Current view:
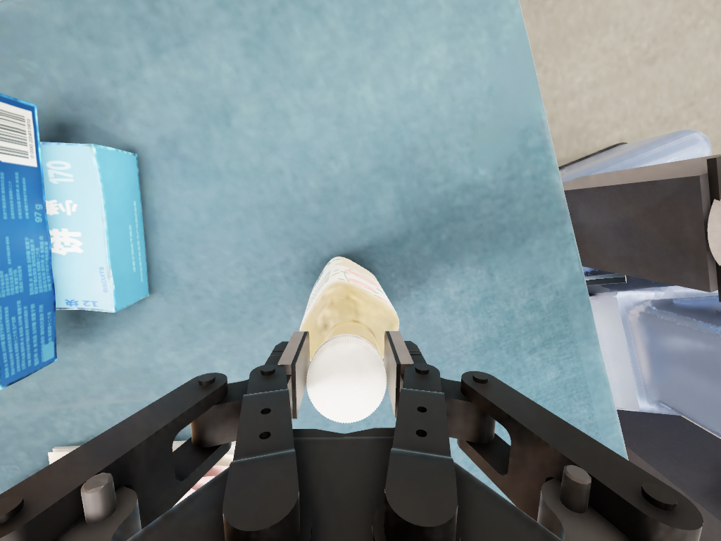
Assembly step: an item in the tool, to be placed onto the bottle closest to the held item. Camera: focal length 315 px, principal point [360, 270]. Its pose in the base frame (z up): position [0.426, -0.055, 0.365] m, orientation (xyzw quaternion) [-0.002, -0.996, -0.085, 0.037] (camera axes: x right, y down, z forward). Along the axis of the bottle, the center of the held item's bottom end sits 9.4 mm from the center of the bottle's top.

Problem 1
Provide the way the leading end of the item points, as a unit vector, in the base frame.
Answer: [-0.04, 0.26, -0.96]

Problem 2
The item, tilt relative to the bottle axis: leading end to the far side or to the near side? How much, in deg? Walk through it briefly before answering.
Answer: Leading end at [347, 372]
10 mm back along its center line: [346, 376]
If it were straight, that would be at [347, 382]
The difference has a component of 5.1 px to the near side
At about 1.96 px/mm, that's 5.1 / 1.96 = 2.6 mm
Its tail end leans asin(2.6 / 10) = 15° that way, so its leading end points to the far side
=> far side, 15°

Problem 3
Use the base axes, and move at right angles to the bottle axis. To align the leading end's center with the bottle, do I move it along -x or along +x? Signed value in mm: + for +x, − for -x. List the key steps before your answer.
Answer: Move right ≈ 3.0 mm, along [-1.00, -0.08, 0.00]
Move to the far side ≈ 0.2 mm, along [-0.08, 1.00, 0.00]
x: 3.0 × -1.0 + 0.2 × -0.08 = -3.0 mm
=> -3.0

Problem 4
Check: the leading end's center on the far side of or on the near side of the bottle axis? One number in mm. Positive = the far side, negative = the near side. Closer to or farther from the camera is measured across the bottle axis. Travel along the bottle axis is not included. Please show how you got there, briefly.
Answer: Leading end at [347, 372], bottle at [352, 363]
Gap along the axis ≈ 9.4 mm
Pushed straight on, it lands at [346, 363]
Its miss has a component of 0.4 px to the near side
Scale that way ≈ 1.75 px/mm
Offset = 0.4 / 1.75 = 0.2 mm
=> -0.2

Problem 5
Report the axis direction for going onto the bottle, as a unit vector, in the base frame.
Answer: [0.00, 0.00, -1.00]
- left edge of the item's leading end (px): [309, 375]
